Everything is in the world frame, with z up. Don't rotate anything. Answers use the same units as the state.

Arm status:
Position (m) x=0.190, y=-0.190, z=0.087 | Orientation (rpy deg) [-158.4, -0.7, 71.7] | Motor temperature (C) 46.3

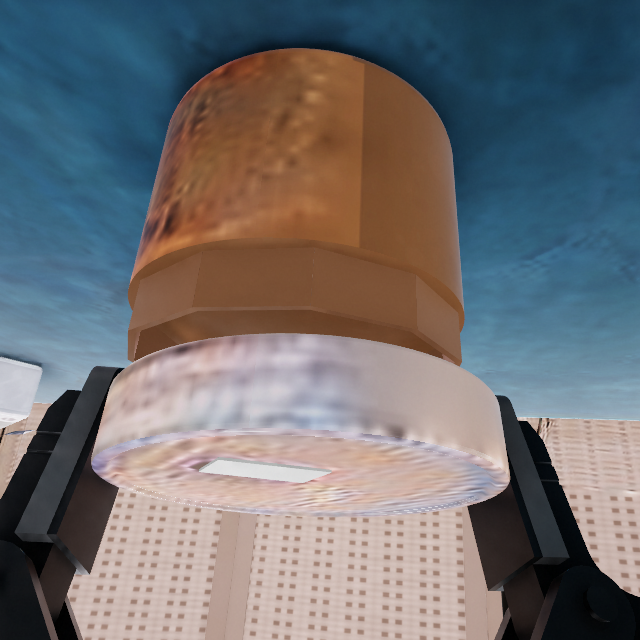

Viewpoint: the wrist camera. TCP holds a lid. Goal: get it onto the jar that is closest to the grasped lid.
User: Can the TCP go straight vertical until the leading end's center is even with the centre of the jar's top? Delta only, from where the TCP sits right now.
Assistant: x=0.000, y=0.000, z=-0.011

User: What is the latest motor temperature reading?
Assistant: 46.3 C
